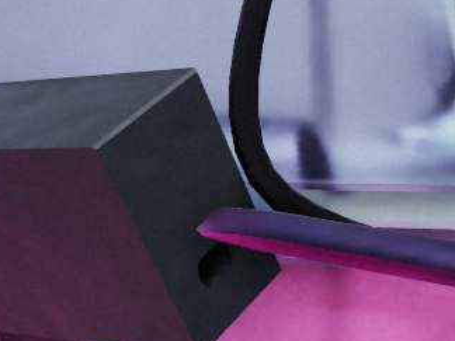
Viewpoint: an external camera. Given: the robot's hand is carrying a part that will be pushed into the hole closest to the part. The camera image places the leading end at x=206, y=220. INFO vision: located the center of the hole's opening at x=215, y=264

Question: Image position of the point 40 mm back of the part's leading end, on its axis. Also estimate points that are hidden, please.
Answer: x=433, y=259
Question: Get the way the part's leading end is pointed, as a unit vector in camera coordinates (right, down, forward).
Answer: [-0.90, -0.19, 0.39]
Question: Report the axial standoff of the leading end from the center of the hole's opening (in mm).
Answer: 2.0 mm
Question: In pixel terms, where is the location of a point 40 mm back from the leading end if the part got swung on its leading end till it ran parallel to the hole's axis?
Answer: x=415, y=227
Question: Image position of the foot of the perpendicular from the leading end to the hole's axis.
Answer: x=224, y=265
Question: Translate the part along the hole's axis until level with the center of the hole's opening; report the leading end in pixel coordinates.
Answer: x=197, y=220
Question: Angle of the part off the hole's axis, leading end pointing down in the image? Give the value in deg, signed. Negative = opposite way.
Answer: -6
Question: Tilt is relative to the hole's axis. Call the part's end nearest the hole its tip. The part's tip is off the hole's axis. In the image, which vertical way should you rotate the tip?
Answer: Down
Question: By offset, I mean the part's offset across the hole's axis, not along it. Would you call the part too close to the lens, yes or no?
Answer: Yes
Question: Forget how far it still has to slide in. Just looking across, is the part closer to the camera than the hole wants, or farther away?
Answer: closer
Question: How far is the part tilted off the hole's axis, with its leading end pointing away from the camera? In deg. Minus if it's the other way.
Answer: -10
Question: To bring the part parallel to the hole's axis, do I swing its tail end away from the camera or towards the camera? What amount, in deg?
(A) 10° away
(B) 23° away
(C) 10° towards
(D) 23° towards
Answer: C
